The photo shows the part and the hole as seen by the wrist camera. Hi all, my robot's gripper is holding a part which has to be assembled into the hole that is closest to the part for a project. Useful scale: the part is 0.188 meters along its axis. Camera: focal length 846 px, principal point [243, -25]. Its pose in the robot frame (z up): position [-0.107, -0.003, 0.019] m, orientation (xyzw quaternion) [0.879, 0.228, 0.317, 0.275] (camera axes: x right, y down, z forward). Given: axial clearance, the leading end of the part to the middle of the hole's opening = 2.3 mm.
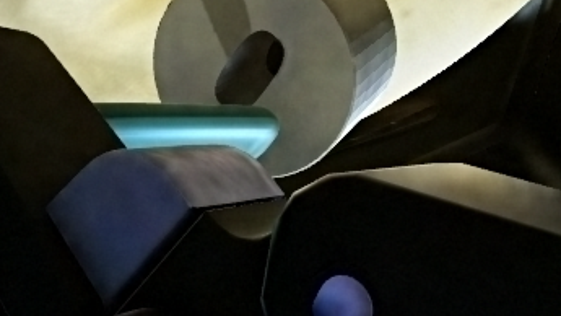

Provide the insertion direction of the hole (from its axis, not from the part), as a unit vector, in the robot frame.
[0.87, 0.00, -0.50]

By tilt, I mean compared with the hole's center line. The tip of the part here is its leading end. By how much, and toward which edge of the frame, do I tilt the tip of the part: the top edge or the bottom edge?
14.7° toward the top edge

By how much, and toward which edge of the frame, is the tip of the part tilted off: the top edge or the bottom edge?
14.7° toward the bottom edge

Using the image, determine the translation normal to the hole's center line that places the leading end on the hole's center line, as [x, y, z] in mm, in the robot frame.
[-5.8, 7.0, -10.2]

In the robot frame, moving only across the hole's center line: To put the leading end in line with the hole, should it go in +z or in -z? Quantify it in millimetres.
-z, 10.2 mm

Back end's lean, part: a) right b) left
b

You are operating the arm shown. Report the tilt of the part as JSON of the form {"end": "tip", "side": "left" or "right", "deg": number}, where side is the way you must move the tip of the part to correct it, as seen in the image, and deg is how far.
{"end": "tip", "side": "left", "deg": 4.2}

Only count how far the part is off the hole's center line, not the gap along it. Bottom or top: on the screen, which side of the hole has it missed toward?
bottom

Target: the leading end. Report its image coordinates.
[265, 137]

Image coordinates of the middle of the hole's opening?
[248, 72]

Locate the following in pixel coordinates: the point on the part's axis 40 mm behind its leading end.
[163, 143]

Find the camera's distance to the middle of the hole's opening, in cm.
17.8 cm

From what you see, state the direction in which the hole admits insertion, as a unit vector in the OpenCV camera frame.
[0.39, -0.12, 0.91]

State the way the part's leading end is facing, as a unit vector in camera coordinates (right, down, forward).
[0.44, 0.14, 0.89]

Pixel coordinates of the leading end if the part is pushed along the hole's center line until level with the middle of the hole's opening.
[269, 134]
